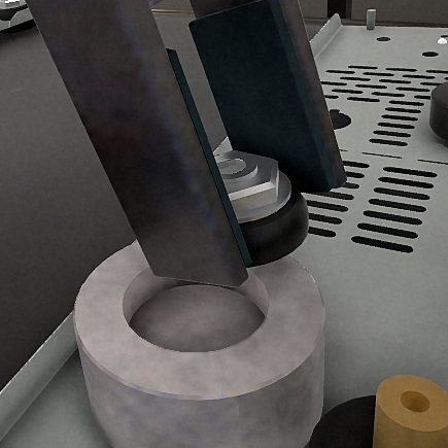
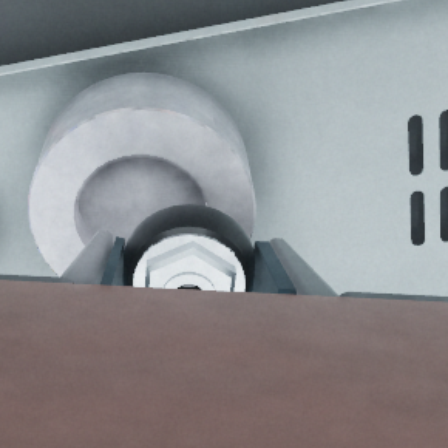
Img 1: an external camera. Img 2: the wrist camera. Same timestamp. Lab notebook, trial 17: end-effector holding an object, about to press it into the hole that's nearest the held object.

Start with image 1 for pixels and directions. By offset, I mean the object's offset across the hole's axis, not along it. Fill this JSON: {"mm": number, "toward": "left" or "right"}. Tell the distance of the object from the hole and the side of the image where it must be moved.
{"mm": 10.3, "toward": "left"}

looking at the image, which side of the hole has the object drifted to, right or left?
right

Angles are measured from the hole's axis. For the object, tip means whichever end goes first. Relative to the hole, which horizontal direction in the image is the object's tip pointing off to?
Right

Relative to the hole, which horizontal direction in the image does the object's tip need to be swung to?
Left

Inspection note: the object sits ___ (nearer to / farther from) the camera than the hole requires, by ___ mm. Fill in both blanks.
Farther from, 6.4 mm

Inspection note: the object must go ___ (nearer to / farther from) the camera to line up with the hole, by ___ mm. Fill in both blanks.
Nearer to, 6.4 mm
